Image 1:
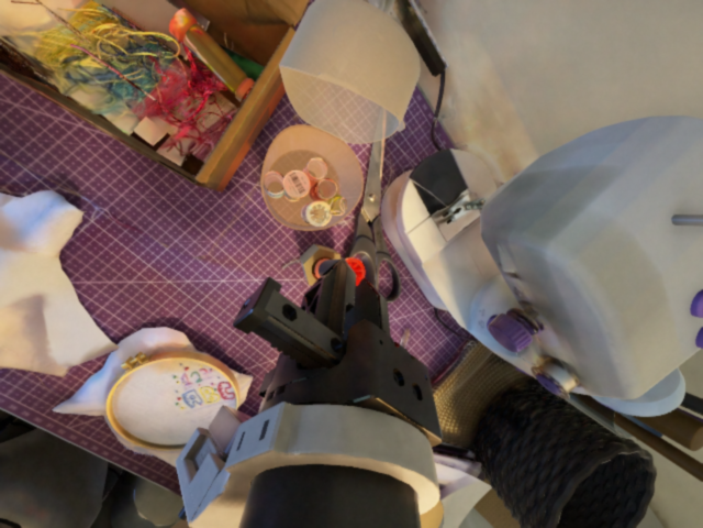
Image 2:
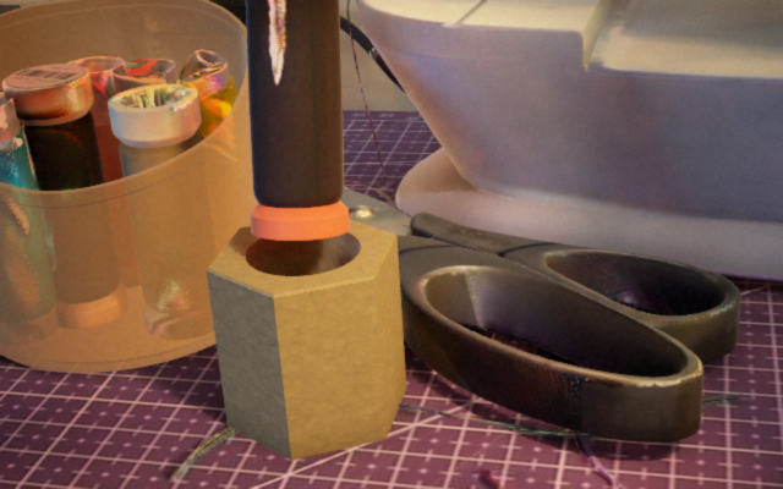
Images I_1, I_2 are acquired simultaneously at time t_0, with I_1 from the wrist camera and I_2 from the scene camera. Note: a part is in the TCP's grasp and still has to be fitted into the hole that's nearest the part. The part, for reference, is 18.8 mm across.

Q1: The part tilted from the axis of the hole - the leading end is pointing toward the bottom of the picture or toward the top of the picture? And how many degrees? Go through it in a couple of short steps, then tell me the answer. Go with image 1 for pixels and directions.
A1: Leading end at (325, 270)
10 mm back along its center line: (329, 270)
If it were straight, that would be at (327, 272)
The difference has a component of 2.1 px toward the top of the picture
At about 1.21 px/mm, that's 2.1 / 1.21 = 1.7 mm
Its rear end leans asin(1.7 / 10) = 10° that way, so its leading end points toward the bottom of the picture
=> 10° down
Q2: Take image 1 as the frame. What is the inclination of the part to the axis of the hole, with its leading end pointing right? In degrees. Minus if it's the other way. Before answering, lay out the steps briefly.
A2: Leading end at (325, 270)
10 mm back along its center line: (329, 270)
If it were straight, that would be at (327, 272)
The difference has a component of 2.0 px right
At about 1.22 px/mm, that's 2.0 / 1.22 = 1.6 mm
Its rear end leans asin(1.6 / 10) = 9° that way, so its leading end points left
=> -9
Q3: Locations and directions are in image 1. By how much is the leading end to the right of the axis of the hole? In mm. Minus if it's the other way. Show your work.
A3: Leading end at (325, 270), hole at (324, 269)
Gap along the axis ≈ 3.8 mm
Pushed straight in, it lands at (324, 269)
Its miss has a component of 0.0 px right
Scale that way ≈ 1.16 px/mm
Offset = 0.0 / 1.16 = 0.0 mm
=> 0.0
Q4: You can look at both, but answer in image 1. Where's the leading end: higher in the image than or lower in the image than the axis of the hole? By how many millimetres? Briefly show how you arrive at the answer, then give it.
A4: Leading end at (325, 270), hole at (324, 269)
Gap along the axis ≈ 3.8 mm
Pushed straight in, it lands at (324, 269)
Its miss has a component of 0.5 px toward the top of the picture
Scale that way ≈ 1.14 px/mm
Offset = 0.5 / 1.14 = 0.4 mm
=> 0.4 mm higher
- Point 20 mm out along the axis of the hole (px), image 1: (328, 274)
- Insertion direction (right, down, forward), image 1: [-0.26, -0.18, 0.95]
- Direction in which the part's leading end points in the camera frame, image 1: [-0.42, 0.00, 0.91]
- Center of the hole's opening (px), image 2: (303, 250)
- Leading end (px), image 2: (300, 231)
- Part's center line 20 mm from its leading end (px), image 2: (296, 127)
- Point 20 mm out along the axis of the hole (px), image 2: (293, 153)
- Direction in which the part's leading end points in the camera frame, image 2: [0.02, 0.98, 0.19]
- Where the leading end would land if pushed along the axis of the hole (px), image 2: (302, 249)
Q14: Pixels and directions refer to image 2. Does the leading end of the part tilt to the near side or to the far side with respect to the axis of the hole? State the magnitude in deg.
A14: 13° to the near side
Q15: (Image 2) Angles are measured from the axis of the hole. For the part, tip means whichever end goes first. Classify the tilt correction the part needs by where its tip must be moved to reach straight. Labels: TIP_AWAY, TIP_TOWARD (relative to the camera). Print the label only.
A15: TIP_AWAY
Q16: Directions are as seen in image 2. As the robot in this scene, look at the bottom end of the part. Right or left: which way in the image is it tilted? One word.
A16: left
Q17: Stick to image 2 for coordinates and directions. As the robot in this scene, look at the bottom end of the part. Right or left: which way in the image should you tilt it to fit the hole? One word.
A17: right
